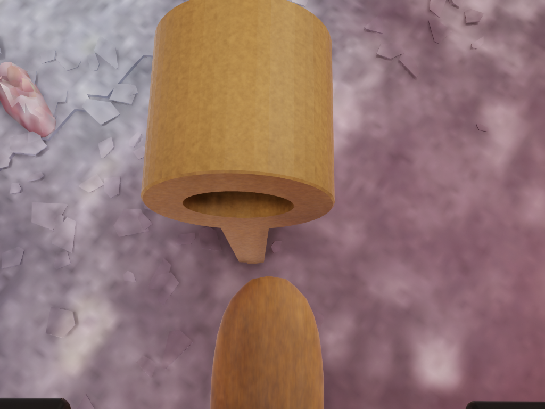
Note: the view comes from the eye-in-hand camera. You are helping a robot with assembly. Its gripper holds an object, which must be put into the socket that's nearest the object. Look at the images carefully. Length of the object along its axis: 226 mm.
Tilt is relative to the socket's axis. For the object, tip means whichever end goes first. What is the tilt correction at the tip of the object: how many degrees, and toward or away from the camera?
9° away from the camera
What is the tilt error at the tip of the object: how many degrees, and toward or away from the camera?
9° toward the camera
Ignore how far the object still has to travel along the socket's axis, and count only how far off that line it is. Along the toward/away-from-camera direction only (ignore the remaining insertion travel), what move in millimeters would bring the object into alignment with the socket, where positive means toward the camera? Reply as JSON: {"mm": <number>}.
{"mm": -4}
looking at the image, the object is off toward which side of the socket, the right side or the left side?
the right side
